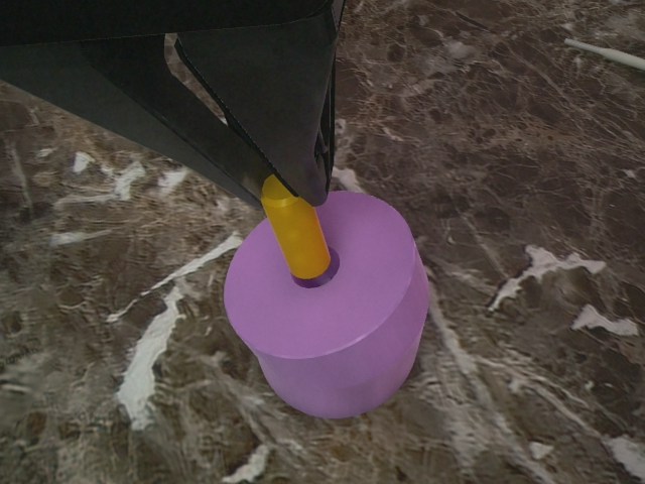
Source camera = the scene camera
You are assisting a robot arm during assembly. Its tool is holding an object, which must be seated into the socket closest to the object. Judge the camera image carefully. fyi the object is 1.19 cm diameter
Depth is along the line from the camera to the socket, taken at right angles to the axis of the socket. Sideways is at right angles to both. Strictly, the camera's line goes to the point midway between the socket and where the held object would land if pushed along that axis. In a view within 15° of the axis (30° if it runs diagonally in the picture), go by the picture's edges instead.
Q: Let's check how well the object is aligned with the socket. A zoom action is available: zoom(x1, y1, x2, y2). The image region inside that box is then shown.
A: zoom(230, 140, 390, 300)
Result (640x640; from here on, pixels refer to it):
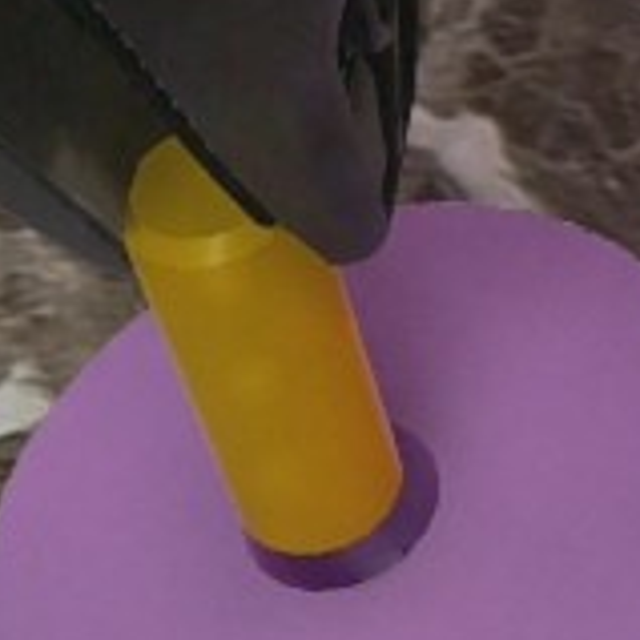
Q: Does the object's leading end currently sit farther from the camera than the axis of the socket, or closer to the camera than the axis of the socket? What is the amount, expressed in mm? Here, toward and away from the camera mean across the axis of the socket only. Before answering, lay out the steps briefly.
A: Leading end at [321, 493], socket at [340, 503]
Gap along the axis ≈ 3.9 mm
Pushed straight in, it lands at [340, 525]
Its miss has a component of 17.8 px closer to the camera
Scale that way ≈ 10.64 px/mm
Offset = 17.8 / 10.64 = 1.7 mm
So: 1.7 mm closer
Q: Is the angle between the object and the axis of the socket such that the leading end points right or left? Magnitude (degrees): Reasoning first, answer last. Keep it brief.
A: Leading end at [321, 493]
30 mm back along its center line: [213, 202]
If it were straight, that would be at [156, 212]
The difference has a component of 54.1 px right
At about 16.41 px/mm, that's 54.1 / 16.41 = 3.3 mm
Its rear end leans asin(3.3 / 30) = 6° that way, so its leading end points left
So: 6° left
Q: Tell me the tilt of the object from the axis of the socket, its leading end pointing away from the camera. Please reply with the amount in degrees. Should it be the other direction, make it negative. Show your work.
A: Leading end at [321, 493]
30 mm back along its center line: [213, 202]
If it were straight, that would be at [156, 212]
The difference has a component of 17.4 px closer to the camera
At about 10.91 px/mm, that's 17.4 / 10.91 = 1.6 mm
Its rear end leans asin(1.6 / 30) = 3° that way, so its leading end points farther from the camera
So: 3
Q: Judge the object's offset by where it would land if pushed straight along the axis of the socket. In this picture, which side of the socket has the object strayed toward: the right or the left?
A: It has strayed toward the left.
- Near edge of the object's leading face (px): [355, 553]
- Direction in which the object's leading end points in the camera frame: [0.20, 0.61, 0.76]
